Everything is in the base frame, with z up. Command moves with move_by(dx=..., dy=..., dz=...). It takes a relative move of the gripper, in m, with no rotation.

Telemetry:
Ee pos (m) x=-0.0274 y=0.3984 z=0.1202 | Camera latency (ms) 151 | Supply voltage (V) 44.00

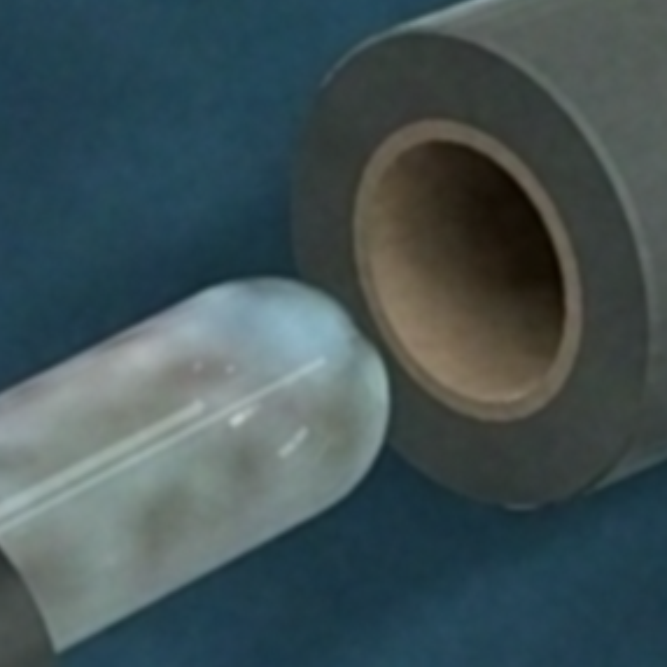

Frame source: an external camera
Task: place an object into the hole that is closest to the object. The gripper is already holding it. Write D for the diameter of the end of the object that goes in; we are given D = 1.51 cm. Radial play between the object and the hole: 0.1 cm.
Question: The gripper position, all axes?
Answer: x=-0.0274 y=0.3984 z=0.1202
